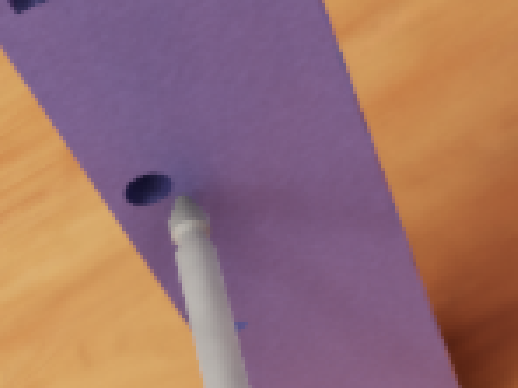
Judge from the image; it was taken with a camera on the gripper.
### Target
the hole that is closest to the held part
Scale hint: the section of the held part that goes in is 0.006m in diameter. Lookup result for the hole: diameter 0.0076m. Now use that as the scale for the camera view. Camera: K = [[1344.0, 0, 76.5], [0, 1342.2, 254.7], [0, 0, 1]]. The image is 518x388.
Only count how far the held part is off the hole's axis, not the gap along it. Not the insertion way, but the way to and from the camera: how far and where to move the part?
4 mm closer to the camera

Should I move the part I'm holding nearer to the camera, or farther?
I should move it nearer.

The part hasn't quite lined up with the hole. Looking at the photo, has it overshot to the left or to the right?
It has overshot to the right.

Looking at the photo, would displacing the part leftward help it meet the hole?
Yes

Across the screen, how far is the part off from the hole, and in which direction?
5 mm to the right

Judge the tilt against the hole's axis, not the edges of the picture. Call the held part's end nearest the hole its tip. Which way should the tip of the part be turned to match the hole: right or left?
Left

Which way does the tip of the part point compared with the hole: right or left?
Right

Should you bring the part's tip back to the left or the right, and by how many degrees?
The left, 3°

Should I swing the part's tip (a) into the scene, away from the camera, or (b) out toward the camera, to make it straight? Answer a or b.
b

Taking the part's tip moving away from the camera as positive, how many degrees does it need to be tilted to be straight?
-7°

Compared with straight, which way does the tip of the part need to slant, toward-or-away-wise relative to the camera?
Toward the camera
